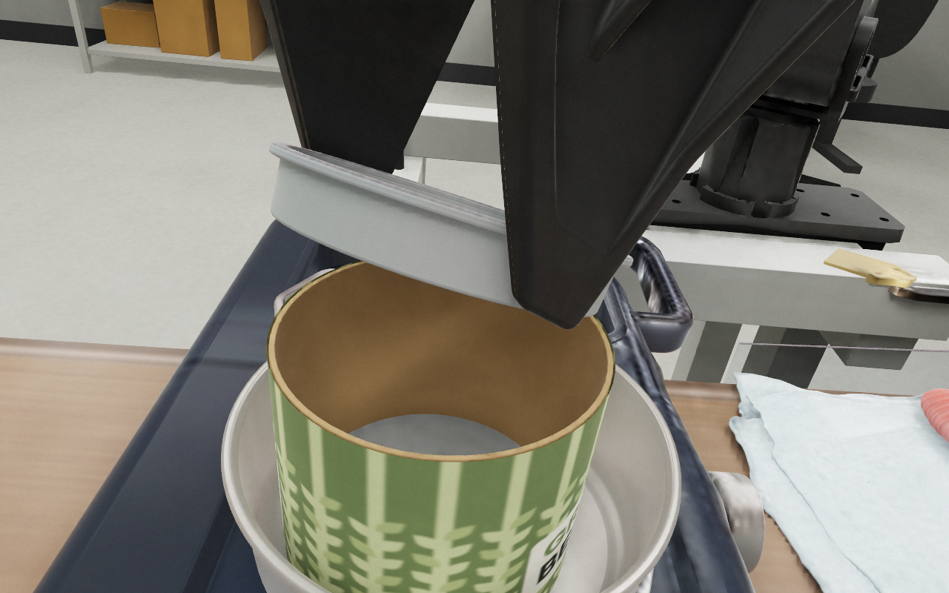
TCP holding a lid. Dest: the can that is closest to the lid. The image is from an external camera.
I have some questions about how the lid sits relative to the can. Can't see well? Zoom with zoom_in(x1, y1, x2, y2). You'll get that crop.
zoom_in(140, 3, 730, 593)
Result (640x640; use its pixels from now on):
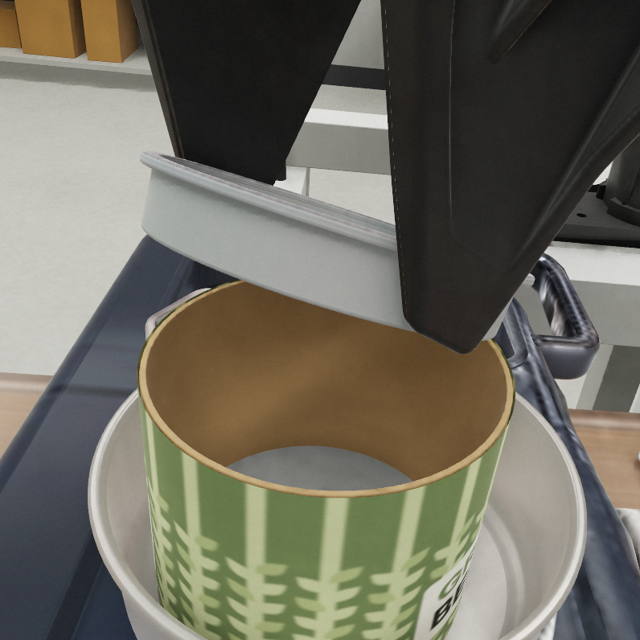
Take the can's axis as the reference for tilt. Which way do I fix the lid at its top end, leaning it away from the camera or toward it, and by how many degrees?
Toward the camera, 22°
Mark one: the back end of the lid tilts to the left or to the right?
right
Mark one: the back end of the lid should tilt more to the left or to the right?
left
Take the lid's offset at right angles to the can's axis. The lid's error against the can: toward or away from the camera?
Away
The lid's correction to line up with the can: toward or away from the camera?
Toward
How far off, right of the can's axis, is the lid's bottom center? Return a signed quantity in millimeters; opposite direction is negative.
-2.2
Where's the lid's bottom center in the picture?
(322, 277)
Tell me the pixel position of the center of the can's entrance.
(330, 359)
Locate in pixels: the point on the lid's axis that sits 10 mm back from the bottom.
(341, 218)
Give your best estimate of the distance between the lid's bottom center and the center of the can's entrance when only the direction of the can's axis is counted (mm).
14.2 mm
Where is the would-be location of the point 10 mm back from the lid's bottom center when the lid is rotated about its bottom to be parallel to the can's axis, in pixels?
(326, 221)
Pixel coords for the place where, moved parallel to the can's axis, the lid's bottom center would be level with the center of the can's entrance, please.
(318, 348)
